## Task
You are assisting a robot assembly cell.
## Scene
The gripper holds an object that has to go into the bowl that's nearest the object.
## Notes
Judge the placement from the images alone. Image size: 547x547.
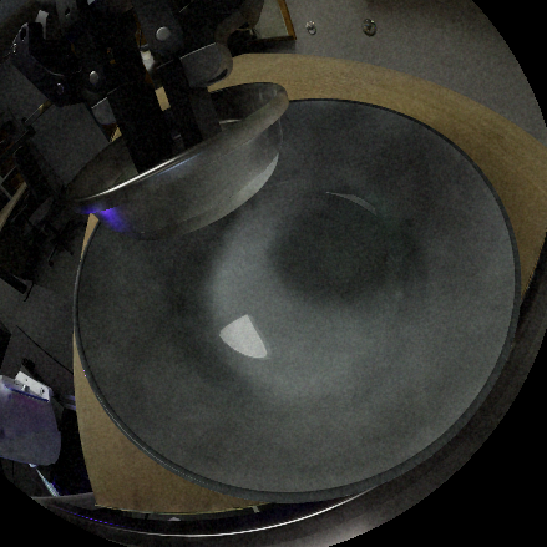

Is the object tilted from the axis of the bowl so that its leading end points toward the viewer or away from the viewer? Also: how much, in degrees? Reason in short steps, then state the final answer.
If it were straight, the object would be seen about 60° from end-on
It's seen about 65° from end-on
Its back end leans 65 - 60 = 5° away from the viewer, so its leading end points toward the viewer
So: Toward, 5°
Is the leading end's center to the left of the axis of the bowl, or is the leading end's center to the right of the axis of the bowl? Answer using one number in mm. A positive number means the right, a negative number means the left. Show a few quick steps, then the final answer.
Leading end at (192, 179), bowl at (274, 189)
Gap along the axis ≈ 6.5 mm
Pushed straight in, it lands at (199, 191)
Its miss has a component of 70.0 px to the left
Scale that way ≈ 2.73 px/mm
Offset = 70.0 / 2.73 = 25.6 mm
So: -25.6
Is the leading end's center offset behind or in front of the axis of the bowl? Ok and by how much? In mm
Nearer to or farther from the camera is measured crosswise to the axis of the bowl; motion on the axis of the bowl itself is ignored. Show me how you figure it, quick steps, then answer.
Leading end at (192, 179), bowl at (274, 189)
Gap along the axis ≈ 6.5 mm
Pushed straight in, it lands at (199, 191)
Its miss has a component of 26.2 px away from the viewer
Scale that way ≈ 1.63 px/mm
Offset = 26.2 / 1.63 = 16.1 mm
So: Behind, 16.1 mm
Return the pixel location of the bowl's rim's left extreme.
(79, 271)
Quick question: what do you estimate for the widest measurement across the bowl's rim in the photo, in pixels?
444 px
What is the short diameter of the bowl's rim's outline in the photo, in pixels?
386 px
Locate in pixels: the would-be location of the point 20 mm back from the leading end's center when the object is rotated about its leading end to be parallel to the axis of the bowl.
(169, 135)
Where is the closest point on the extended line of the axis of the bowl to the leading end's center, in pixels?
(270, 174)
